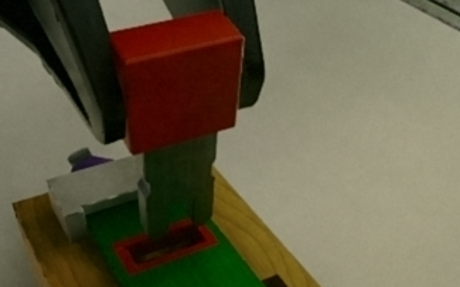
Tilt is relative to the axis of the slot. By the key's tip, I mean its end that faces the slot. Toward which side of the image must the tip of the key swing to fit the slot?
Right
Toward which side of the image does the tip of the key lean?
Left
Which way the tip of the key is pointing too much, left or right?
It points too much to the left.
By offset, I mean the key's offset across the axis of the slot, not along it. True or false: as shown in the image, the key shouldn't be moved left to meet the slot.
False
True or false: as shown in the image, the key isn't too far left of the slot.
True
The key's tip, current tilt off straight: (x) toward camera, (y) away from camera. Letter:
y
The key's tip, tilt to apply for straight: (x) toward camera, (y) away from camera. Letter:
x
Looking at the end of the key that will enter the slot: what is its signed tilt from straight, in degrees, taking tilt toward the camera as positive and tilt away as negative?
-10°
